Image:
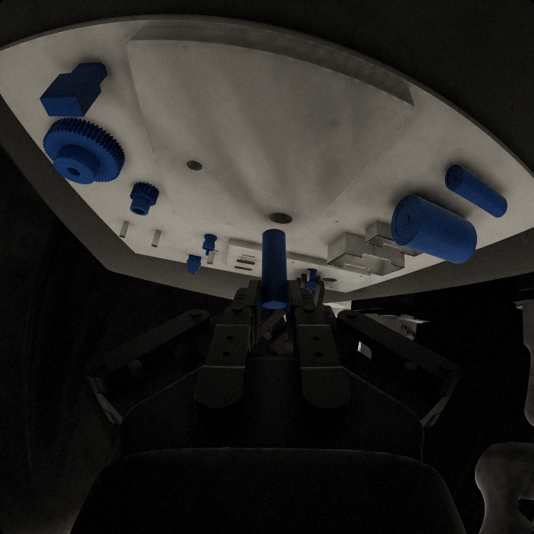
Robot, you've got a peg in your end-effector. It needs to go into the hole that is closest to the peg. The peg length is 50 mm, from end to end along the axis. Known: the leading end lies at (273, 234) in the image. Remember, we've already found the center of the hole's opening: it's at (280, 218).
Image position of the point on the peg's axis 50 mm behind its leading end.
(274, 305)

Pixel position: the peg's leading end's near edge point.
(274, 228)

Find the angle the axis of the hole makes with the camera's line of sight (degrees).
64.2 degrees

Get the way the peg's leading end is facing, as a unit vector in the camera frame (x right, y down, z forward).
[0.01, -0.91, 0.42]

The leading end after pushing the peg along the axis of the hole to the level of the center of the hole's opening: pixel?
(276, 218)

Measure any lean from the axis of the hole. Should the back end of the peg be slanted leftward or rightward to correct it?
It should be slanted leftward.

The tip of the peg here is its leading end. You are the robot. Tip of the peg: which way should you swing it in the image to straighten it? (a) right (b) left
a

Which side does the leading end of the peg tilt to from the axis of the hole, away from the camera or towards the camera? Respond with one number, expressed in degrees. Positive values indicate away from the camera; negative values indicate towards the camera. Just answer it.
+10.4

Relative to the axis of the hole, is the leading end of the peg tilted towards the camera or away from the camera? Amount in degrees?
Away, 10.4 degrees

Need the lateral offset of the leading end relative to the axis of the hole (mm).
3 mm
